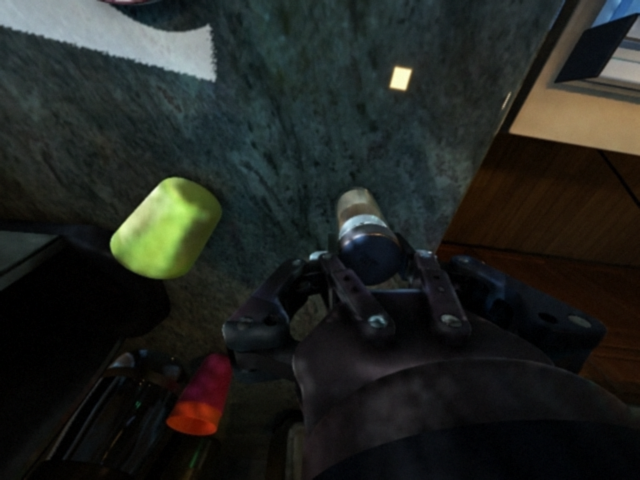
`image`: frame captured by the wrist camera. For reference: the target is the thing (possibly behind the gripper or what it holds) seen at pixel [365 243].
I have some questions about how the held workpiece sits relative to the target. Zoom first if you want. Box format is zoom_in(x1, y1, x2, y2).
zoom_in(310, 200, 420, 310)
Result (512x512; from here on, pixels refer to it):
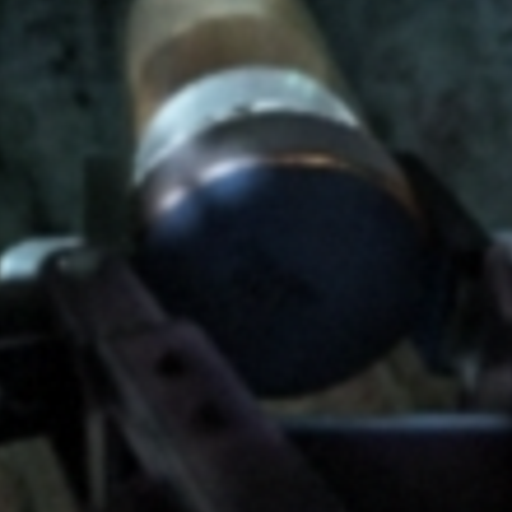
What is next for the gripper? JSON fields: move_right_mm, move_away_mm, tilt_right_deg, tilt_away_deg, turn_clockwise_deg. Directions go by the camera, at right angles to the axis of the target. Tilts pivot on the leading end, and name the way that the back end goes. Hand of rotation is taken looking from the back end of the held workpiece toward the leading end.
{"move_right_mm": 0.4, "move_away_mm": 2.1, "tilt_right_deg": -1, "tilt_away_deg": 2, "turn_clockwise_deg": 0}
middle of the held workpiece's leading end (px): (262, 235)
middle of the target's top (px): (256, 203)
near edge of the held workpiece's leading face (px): (228, 110)
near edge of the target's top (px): (228, 102)
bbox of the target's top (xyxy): [138, 98, 376, 296]
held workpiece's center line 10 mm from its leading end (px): (273, 270)
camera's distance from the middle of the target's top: 17.0 cm
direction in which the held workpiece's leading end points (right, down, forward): [0.03, -0.49, 0.87]
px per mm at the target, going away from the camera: 4.9
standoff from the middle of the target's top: 12.3 mm
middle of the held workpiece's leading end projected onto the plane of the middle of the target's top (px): (251, 194)
